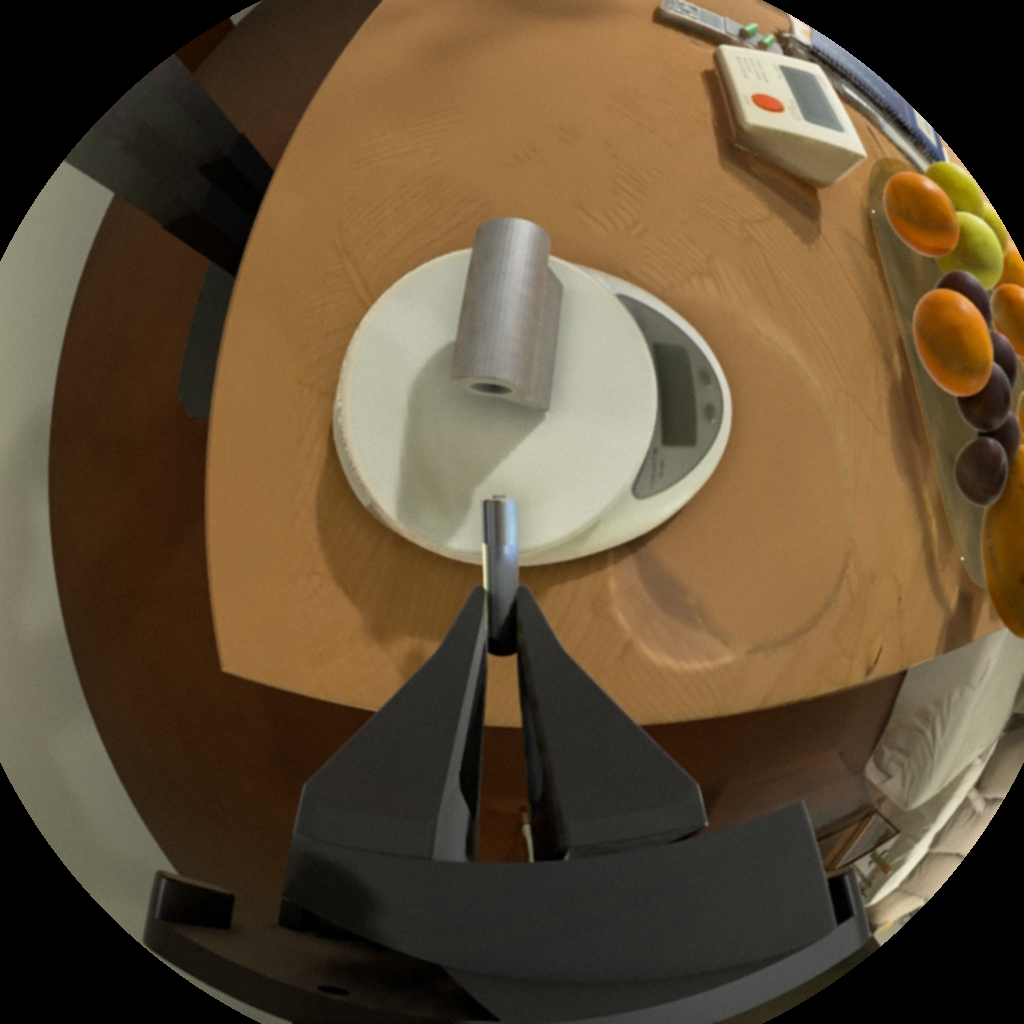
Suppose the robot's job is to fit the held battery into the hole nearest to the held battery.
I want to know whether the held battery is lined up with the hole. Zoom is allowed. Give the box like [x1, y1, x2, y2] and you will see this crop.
[340, 270, 690, 620]
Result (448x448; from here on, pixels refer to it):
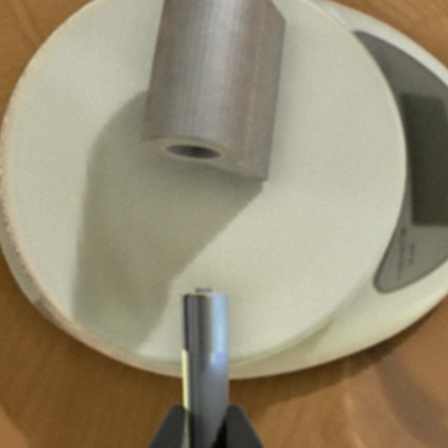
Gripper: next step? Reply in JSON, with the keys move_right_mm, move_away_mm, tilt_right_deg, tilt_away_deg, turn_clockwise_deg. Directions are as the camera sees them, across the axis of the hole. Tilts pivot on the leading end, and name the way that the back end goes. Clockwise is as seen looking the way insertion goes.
{"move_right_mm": -5.7, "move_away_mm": -6.1, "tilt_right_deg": -8, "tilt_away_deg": 0, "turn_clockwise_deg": 0}
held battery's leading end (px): [203, 287]
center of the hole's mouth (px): [192, 151]
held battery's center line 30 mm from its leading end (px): [205, 425]
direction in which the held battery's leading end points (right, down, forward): [-0.01, -0.99, -0.10]
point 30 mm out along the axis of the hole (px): [173, 303]
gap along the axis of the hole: 26.7 mm
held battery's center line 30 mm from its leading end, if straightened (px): [186, 424]
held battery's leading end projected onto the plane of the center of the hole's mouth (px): [219, 161]
